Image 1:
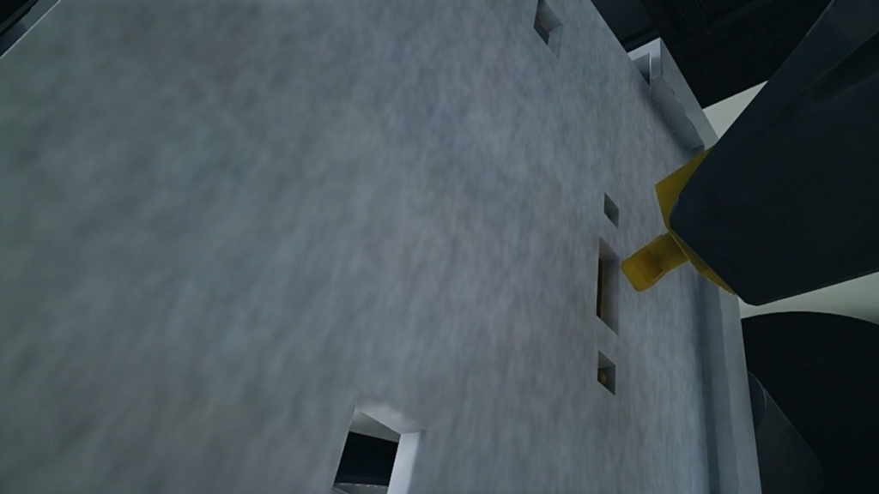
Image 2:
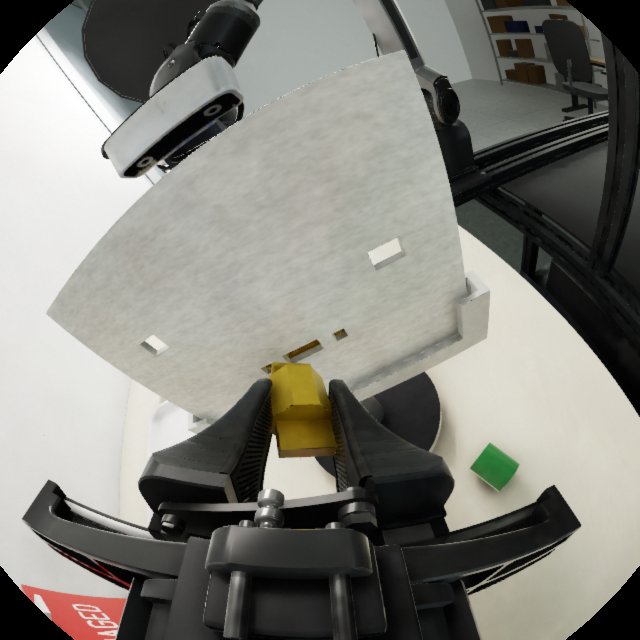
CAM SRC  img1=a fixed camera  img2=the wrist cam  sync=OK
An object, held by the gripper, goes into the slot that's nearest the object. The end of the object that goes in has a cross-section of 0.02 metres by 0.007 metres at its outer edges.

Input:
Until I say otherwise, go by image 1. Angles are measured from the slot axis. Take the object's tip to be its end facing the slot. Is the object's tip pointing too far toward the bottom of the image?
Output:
Yes

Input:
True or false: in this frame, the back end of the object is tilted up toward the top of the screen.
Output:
True

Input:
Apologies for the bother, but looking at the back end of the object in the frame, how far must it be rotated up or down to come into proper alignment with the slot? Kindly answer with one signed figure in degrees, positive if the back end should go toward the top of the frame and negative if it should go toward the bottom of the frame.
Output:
-13°

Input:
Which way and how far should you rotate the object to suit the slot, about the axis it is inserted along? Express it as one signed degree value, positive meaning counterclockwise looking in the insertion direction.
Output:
+41°

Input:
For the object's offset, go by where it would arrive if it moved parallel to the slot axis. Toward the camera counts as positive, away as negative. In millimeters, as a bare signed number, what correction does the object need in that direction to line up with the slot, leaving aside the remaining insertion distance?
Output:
-9.5

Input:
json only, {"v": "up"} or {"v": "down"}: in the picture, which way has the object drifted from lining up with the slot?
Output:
{"v": "up"}

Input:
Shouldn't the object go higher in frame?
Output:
No

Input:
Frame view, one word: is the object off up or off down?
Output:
up

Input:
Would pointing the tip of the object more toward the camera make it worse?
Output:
No

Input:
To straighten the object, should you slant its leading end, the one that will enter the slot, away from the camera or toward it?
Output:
toward
